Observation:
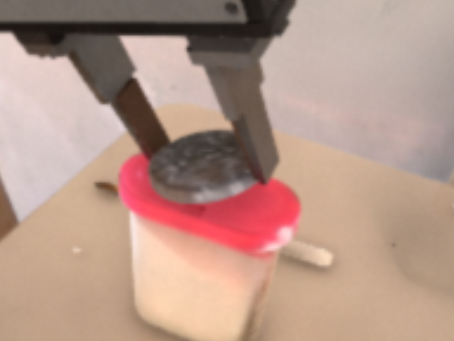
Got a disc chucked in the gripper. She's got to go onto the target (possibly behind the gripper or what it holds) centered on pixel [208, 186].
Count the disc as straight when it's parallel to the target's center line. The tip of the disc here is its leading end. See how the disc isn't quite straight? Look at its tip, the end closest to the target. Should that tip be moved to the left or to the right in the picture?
Left

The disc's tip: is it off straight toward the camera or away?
Toward, by 8°.

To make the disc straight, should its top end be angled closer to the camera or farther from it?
It should be angled closer to the camera.

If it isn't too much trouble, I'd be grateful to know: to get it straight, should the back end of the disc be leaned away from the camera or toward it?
Toward
